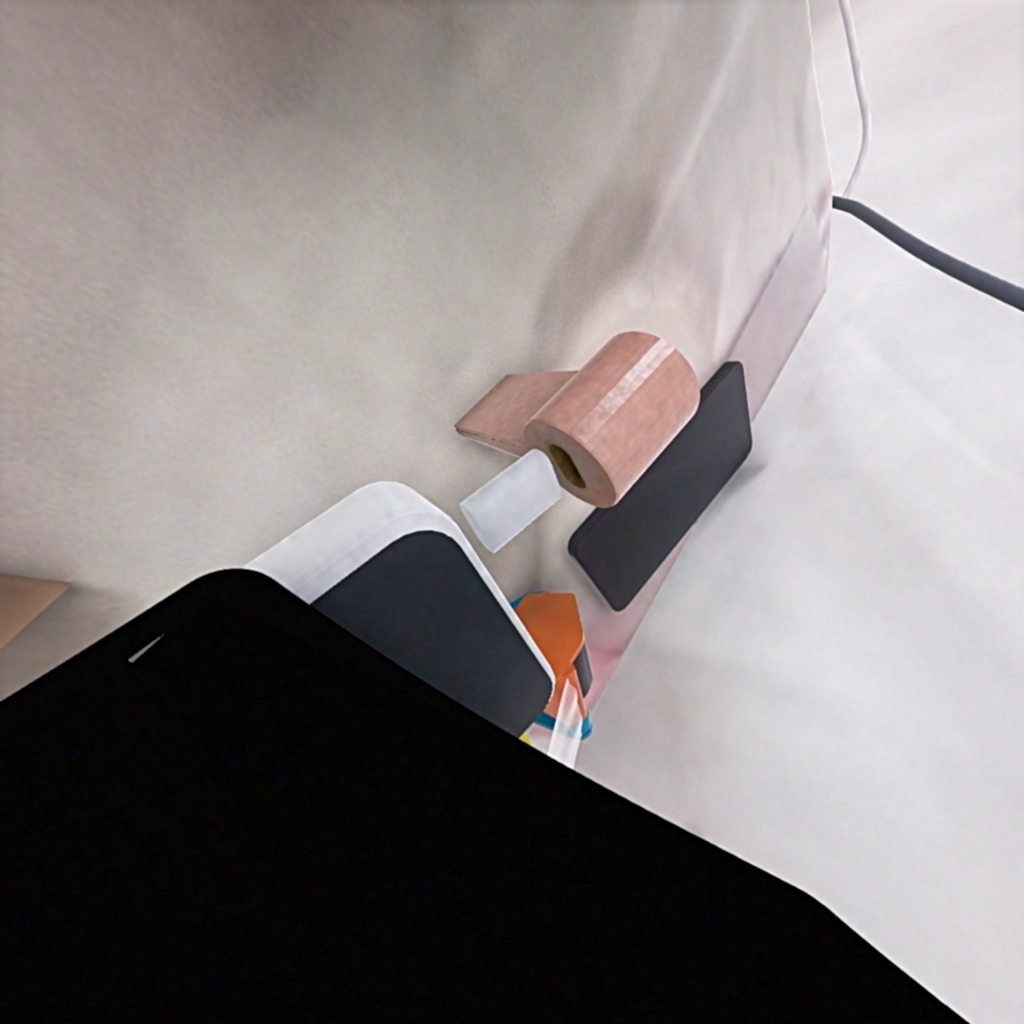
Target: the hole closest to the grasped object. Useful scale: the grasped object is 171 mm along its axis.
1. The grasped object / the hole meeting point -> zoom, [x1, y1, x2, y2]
[320, 360, 610, 650]
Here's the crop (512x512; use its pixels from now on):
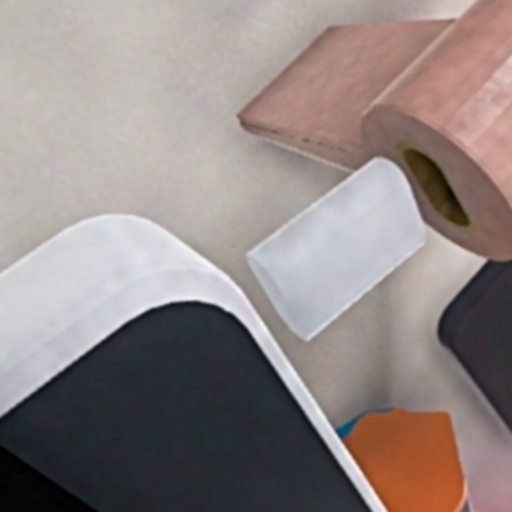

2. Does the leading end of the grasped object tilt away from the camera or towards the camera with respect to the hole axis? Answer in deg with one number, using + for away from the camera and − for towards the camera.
+8

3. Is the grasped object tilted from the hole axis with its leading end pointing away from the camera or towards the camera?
away

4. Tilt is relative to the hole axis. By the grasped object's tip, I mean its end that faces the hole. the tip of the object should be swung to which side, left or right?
left

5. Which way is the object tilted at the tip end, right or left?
Right

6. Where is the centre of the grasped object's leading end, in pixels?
(400, 201)

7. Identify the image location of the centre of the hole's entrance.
(436, 189)

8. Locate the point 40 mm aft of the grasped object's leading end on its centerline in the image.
(157, 398)

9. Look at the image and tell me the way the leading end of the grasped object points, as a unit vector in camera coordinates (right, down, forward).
[0.74, -0.61, 0.30]

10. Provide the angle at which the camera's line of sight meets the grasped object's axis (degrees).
64°

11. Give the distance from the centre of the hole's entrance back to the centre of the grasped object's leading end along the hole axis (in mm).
4.9 mm

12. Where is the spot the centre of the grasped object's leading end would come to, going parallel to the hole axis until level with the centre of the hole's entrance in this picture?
(424, 176)

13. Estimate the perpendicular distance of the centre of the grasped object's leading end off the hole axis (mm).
2.5 mm
